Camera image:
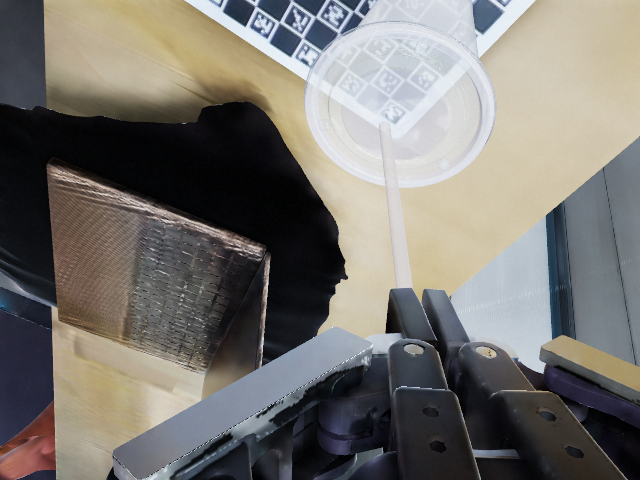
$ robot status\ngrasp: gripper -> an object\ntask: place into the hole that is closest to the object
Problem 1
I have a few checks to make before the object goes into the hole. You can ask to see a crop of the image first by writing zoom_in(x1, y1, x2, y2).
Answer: zoom_in(320, 70, 420, 170)
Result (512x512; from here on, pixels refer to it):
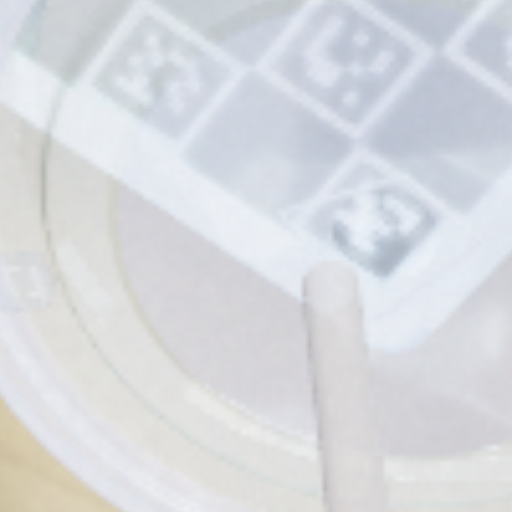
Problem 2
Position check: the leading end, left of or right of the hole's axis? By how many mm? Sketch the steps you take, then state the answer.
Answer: Leading end at x=330, y=285, hole at x=373, y=248
Gap along the axis ≈ 6.4 mm
Pushed straight in, it lands at x=339, y=248
Its miss has a component of 32.4 px left
Scale that way ≈ 9.64 px/mm
Offset = 32.4 / 9.64 = 3.4 mm
So: left, 3.4 mm
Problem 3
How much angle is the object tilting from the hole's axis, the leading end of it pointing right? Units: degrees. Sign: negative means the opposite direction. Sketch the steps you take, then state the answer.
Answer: Leading end at x=330, y=285
30 mm back along its center line: x=349, y=442
If it were straight, that would be at x=281, y=470
The difference has a component of 58.5 px right
At about 10.56 px/mm, that's 58.5 / 10.56 = 5.5 mm
Its rear end leans asin(5.5 / 30) = 11° that way, so its leading end points left
So: -11
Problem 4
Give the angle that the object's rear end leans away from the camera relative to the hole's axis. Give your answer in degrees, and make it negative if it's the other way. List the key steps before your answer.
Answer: Leading end at x=330, y=285
30 mm back along its center line: x=349, y=442
If it were straight, that would be at x=281, y=470
The difference has a component of 36.9 px closer to the camera
At about 8.21 px/mm, that's 36.9 / 8.21 = 4.5 mm
Its rear end leans asin(4.5 / 30) = 9° that way, so its leading end points farther from the camera
So: -9
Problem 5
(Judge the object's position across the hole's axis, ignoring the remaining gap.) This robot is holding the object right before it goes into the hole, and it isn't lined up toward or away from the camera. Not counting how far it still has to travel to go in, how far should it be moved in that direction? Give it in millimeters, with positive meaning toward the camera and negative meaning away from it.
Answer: +1.1 mm
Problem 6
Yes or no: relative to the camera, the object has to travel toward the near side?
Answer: Yes
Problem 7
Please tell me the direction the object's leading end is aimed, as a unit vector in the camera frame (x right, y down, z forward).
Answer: [0.03, -0.66, 0.75]
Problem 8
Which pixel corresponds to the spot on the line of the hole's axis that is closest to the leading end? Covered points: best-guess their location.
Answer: x=364, y=284
